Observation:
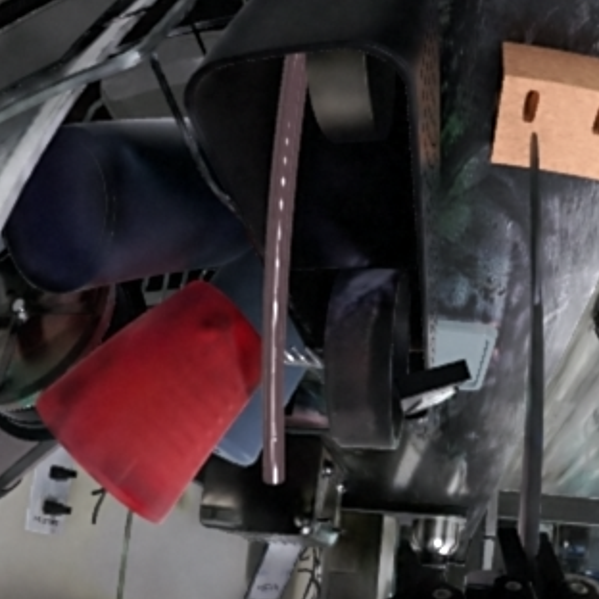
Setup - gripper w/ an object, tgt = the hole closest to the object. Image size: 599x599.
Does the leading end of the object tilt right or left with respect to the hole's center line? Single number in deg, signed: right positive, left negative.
0

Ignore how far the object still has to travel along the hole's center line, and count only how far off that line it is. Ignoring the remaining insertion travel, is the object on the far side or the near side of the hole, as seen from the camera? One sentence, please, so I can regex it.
It is on the near side.
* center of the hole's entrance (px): [530, 106]
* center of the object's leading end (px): [532, 136]
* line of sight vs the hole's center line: 34°
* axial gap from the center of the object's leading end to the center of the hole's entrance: 29.1 mm
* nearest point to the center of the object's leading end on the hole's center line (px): [532, 139]
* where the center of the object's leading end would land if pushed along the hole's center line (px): [530, 103]
